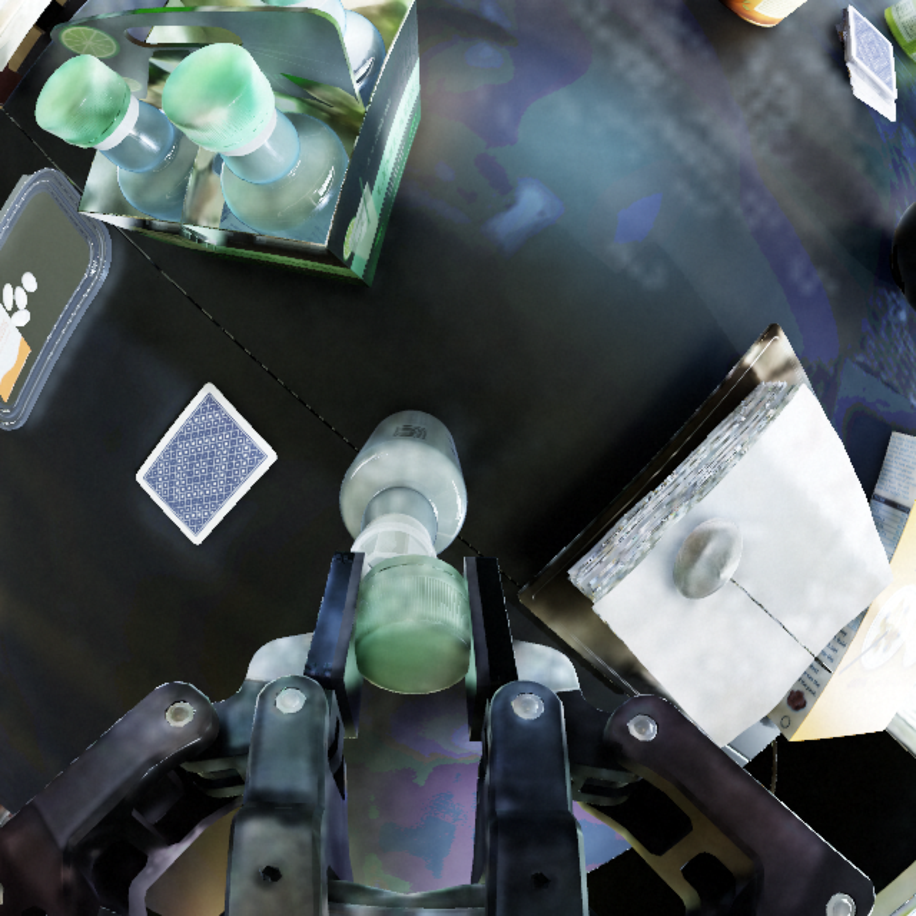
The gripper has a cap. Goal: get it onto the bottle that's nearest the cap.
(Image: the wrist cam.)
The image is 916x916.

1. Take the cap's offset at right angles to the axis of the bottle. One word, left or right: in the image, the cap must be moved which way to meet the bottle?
left
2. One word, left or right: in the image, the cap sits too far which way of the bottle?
right
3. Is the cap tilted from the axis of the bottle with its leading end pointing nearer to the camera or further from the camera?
Nearer
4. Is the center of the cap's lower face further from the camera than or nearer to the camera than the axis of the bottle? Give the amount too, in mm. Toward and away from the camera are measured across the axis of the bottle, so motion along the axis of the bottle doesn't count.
2.0 mm nearer
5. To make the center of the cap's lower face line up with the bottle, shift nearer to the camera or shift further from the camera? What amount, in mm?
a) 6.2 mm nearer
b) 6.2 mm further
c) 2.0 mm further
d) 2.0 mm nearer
c
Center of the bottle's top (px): [389, 588]
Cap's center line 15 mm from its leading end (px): [413, 643]
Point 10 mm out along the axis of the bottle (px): [386, 609]
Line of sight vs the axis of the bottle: 29°
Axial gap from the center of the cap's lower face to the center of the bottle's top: 5.6 mm
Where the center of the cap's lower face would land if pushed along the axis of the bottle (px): [414, 584]
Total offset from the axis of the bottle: 6.3 mm
